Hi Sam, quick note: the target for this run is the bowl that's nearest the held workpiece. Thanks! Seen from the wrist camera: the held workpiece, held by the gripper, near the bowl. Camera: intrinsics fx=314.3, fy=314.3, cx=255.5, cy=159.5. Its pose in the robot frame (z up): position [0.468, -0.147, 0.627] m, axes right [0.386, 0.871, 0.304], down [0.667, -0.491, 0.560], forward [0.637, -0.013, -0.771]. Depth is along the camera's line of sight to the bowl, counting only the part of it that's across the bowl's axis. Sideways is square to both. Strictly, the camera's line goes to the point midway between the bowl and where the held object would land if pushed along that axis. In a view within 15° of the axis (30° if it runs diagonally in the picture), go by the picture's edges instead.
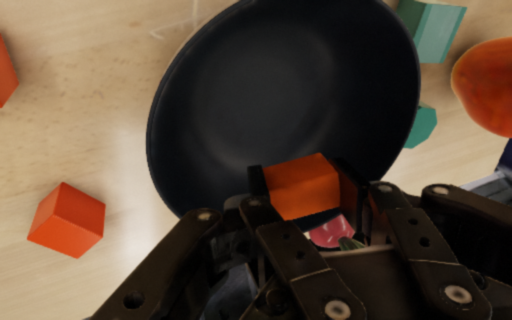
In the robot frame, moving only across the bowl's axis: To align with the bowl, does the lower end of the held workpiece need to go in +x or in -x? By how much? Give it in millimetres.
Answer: -x, 1.1 mm
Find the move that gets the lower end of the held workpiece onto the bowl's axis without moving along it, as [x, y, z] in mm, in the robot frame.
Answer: [-1.1, 13.3, 0.0]
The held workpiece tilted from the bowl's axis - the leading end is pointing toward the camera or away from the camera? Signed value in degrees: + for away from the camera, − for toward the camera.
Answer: 20
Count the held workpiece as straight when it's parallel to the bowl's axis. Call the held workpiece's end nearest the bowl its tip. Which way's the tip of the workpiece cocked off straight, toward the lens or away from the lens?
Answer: Away
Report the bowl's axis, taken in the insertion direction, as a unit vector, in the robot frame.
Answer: [0.00, 0.00, -1.00]
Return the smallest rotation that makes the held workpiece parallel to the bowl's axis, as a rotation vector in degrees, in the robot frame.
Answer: [-4, 20, 0]
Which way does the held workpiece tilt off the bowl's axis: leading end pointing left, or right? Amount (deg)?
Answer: right, 1 degree
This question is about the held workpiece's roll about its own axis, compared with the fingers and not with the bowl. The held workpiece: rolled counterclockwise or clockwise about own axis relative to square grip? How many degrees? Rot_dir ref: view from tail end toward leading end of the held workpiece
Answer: counterclockwise, 11 degrees
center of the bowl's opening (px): x=296, y=144
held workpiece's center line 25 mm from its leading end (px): x=301, y=196
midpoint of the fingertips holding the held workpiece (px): x=294, y=180
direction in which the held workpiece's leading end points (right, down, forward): [-0.10, -0.33, 0.94]
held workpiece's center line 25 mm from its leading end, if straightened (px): x=310, y=207
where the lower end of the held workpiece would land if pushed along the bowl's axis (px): x=277, y=156
